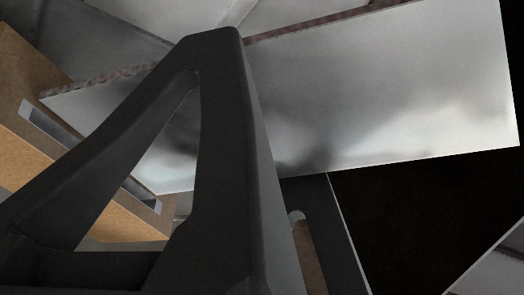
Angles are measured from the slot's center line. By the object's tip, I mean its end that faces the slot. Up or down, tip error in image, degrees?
Down 1.9°
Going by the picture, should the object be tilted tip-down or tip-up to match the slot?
tip-up
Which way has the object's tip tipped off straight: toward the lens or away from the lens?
Toward the lens, by 1.7°.
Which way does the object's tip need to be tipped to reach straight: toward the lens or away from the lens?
Away from the lens, by 1.7°.
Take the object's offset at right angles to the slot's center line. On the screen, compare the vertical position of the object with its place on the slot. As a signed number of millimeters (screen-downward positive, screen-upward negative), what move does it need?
+5 mm
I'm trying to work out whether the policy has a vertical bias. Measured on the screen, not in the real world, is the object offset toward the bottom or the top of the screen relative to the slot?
Top
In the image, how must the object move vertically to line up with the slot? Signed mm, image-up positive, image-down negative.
-5 mm
